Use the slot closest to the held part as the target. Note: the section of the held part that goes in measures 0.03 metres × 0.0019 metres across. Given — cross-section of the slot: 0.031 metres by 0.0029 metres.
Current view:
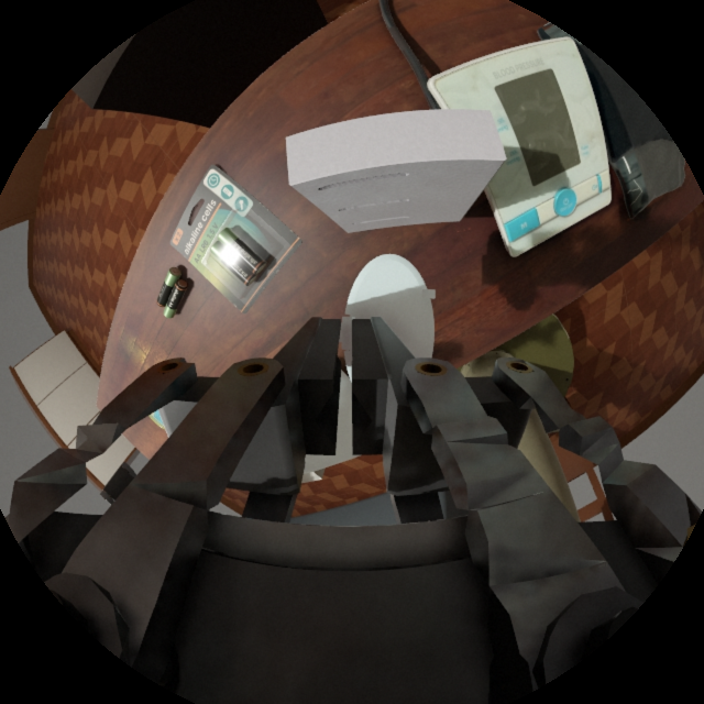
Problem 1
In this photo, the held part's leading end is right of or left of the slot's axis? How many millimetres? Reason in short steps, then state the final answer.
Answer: Leading end at (390, 254), slot at (373, 204)
Gap along the axis ≈ 22.8 mm
Pushed straight in, it lands at (383, 204)
Its miss has a component of 9.6 px right
Scale that way ≈ 2.32 px/mm
Offset = 9.6 / 2.32 = 4.1 mm
Final answer: 4.1 mm right
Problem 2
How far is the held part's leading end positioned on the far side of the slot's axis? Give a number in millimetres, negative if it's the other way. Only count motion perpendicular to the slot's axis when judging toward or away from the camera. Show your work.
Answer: Leading end at (390, 254), slot at (373, 204)
Gap along the axis ≈ 22.8 mm
Pushed straight in, it lands at (383, 204)
Its miss has a component of 1.3 px away from the camera
Scale that way ≈ 0.72 px/mm
Offset = 1.3 / 0.72 = 1.8 mm
Final answer: 1.8
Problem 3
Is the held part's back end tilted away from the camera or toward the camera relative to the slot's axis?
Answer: Toward
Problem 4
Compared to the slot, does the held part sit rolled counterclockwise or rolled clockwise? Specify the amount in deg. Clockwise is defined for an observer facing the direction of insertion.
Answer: 6 degrees clockwise
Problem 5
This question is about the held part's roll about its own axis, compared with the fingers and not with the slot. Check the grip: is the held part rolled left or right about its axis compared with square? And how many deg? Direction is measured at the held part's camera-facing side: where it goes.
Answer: 7 degrees left
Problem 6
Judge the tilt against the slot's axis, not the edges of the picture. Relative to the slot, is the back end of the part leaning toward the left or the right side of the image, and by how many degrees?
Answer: Toward the left side, 7 degrees
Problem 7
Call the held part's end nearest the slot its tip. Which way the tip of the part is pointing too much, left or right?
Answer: It points too much to the right.
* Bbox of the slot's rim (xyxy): [338, 199, 409, 210]
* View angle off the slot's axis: 71 degrees
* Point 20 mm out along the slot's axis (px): (379, 248)
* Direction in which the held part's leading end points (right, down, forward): [0.02, -0.99, -0.10]
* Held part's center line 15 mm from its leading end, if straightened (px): (394, 288)
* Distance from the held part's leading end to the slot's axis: 4.5 mm
